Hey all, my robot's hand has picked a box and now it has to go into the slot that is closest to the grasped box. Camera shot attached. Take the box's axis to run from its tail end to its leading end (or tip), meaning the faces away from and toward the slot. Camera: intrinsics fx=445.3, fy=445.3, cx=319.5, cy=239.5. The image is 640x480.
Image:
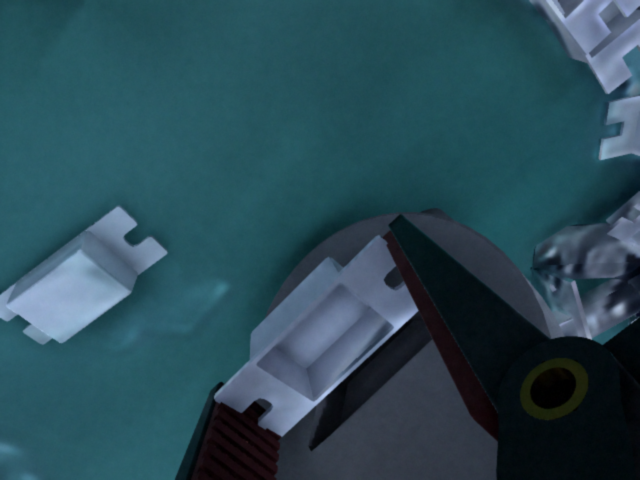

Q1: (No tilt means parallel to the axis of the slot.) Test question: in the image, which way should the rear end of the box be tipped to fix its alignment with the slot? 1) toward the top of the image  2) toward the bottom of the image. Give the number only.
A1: 2
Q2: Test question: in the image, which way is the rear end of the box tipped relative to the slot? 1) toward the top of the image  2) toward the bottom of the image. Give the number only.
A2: 1
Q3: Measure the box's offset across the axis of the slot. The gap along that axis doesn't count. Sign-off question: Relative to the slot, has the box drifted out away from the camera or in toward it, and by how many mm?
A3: Out away from the camera, 1.6 mm
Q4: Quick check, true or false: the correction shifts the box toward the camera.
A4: True
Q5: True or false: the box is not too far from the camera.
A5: False
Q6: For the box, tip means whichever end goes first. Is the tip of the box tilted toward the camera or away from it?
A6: toward
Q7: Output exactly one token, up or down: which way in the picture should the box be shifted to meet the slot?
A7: down
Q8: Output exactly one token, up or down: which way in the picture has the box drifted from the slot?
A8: up
